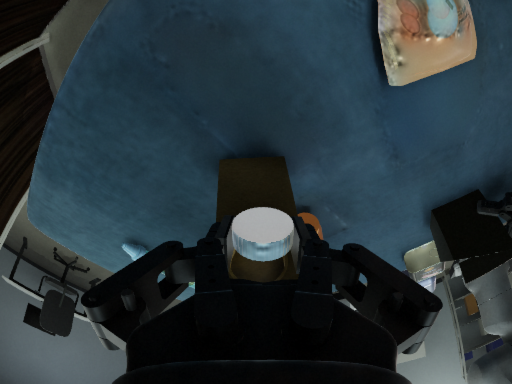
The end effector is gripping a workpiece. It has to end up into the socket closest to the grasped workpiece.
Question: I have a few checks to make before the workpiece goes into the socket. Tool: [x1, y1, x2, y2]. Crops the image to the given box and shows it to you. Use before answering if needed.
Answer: [200, 190, 320, 310]
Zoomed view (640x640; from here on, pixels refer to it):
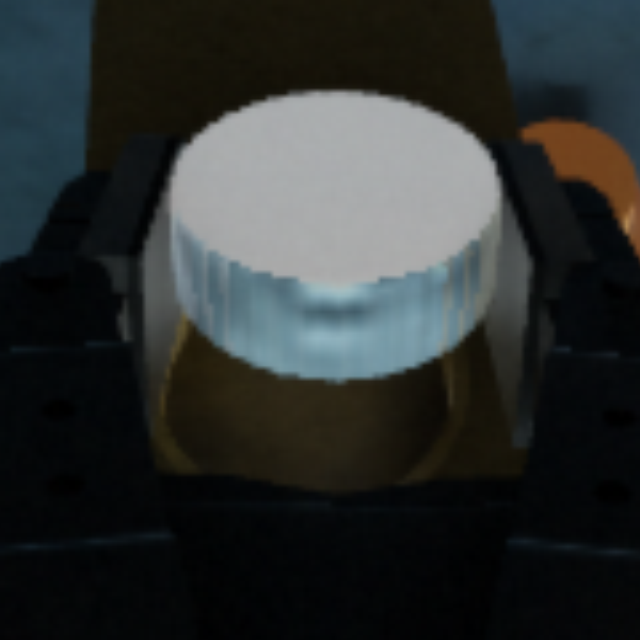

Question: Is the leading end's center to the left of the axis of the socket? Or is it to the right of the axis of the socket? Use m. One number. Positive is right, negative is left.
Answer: 0.0035

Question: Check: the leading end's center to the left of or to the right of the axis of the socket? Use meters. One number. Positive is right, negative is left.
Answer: 0.0035

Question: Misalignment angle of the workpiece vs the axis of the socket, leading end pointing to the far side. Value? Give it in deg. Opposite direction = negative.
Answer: -21

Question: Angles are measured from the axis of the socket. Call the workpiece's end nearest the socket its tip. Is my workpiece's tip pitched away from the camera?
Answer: No.

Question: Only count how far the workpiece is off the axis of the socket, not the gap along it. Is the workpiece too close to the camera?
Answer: No.

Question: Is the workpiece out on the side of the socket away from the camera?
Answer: Yes
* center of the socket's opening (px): (306, 373)
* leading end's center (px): (334, 269)
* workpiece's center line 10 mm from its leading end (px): (335, 203)
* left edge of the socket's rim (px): (158, 370)
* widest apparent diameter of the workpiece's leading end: 320 px
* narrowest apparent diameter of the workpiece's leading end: 205 px
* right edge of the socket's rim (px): (454, 372)
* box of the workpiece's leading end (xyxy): [174, 176, 494, 382]
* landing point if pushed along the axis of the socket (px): (332, 345)
